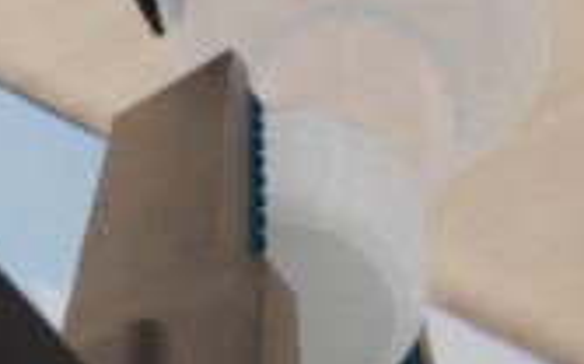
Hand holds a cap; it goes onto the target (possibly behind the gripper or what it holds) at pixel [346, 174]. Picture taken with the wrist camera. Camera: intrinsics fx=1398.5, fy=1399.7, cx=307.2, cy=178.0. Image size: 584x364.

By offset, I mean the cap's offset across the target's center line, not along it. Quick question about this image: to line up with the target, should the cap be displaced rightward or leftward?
It should be displaced rightward.

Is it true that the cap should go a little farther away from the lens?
No

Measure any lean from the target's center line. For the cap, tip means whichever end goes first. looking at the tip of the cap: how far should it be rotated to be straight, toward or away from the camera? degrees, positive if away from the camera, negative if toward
+6°

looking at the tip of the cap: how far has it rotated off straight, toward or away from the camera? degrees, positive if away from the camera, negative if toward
-6°

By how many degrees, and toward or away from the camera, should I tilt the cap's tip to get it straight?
6 degrees, away from the camera.
